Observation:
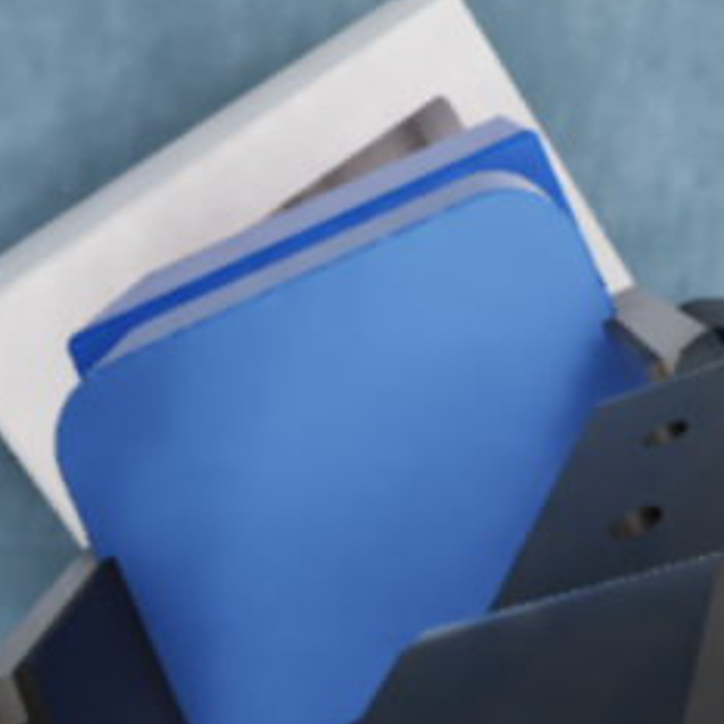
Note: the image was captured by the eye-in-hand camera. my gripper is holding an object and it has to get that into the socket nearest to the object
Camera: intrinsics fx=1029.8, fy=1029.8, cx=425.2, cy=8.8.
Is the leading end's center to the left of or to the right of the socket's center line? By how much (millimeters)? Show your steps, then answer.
Leading end at (404, 379), socket at (389, 355)
Gap along the axis ≈ 14.5 mm
Pushed straight in, it lands at (381, 354)
Its miss has a component of 8.7 px to the left
Scale that way ≈ 5.6 px/mm
Offset = 8.7 / 5.6 = 1.6 mm
Final answer: 1.6 mm left
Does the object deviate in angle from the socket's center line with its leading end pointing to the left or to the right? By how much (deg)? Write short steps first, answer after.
Leading end at (404, 379)
50 mm back along its center line: (406, 514)
If it were straight, that would be at (527, 513)
The difference has a component of 116.3 px to the left
At about 8.48 px/mm, that's 116.3 / 8.48 = 13.7 mm
Its rear end leans asin(13.7 / 50) = 16° that way, so its leading end points to the right
Final answer: 16 degrees right
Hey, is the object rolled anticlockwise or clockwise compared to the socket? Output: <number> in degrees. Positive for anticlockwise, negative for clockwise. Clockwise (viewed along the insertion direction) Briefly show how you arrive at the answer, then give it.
Across its leading end, its midline runs from (218, 465) to (587, 294)
Matched to the socket, that would run from (233, 494) to (572, 267)
So it's rolled about 9° clockwise
Final answer: -9
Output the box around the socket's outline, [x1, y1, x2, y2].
[116, 91, 625, 633]
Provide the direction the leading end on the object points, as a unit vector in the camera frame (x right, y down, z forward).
[-0.02, 0.06, 1.00]
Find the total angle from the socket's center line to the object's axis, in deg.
16
